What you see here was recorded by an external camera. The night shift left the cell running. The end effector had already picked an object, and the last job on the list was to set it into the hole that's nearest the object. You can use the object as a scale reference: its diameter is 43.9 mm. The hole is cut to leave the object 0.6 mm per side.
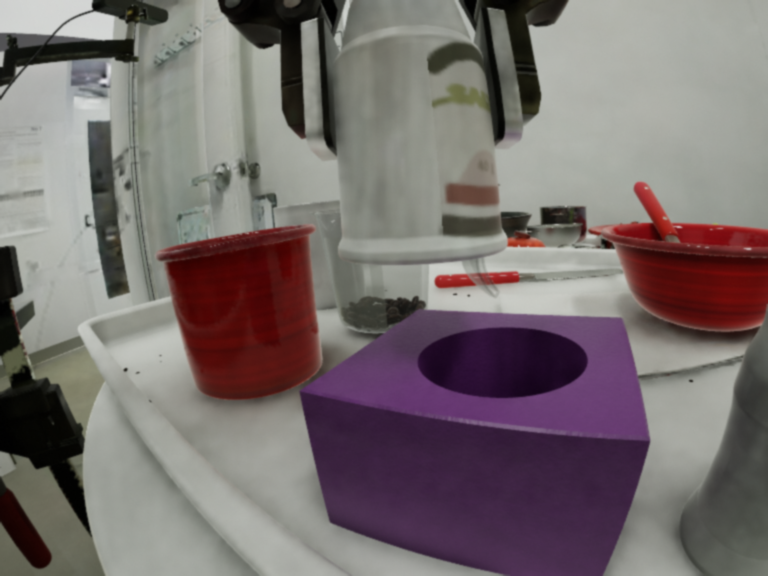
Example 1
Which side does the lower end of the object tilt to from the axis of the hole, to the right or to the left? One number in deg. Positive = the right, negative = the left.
-1

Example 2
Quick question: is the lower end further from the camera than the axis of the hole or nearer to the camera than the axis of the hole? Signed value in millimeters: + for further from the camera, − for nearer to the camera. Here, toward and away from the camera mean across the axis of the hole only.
5

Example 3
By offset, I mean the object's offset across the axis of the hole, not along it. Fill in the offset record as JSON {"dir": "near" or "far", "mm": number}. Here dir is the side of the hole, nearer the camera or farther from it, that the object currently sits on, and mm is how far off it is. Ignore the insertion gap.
{"dir": "far", "mm": 5}
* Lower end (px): (423, 251)
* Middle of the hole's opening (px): (502, 355)
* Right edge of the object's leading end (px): (507, 247)
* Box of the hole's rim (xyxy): [418, 327, 587, 397]
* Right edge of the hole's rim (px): (584, 350)
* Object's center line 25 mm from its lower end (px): (416, 155)
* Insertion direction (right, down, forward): [0.10, 0.97, 0.21]
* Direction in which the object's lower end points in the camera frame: [0.08, 0.97, 0.22]
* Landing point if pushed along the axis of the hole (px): (430, 350)
